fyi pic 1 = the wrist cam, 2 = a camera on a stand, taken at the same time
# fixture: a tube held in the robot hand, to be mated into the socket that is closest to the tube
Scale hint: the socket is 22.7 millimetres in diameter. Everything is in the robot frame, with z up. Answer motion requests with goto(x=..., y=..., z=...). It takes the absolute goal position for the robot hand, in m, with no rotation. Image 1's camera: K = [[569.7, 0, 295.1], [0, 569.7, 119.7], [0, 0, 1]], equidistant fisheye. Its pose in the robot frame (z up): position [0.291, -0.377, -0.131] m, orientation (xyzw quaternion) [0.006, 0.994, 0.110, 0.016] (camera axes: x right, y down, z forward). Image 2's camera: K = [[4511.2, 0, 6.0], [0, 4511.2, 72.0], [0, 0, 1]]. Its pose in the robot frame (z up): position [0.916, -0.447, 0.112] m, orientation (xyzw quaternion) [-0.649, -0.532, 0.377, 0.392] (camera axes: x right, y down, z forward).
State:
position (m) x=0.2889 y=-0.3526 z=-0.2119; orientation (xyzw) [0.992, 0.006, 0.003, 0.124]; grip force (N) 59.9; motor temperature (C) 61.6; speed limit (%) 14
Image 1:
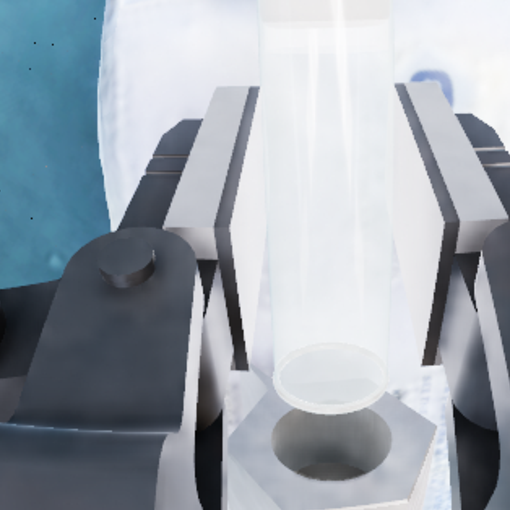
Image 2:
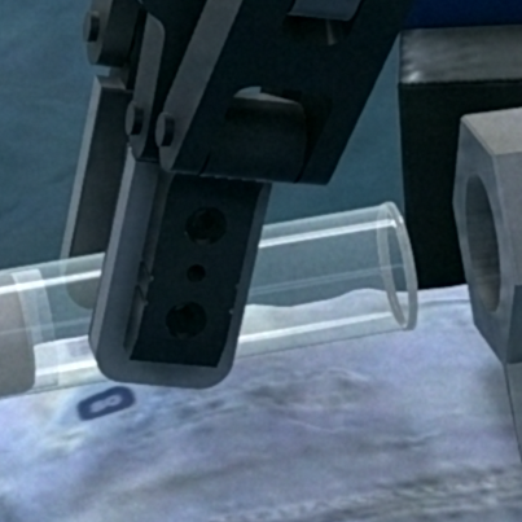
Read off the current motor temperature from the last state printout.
61.6 C
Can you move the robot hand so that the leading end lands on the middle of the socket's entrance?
goto(x=0.2886, y=-0.3393, z=-0.2098)
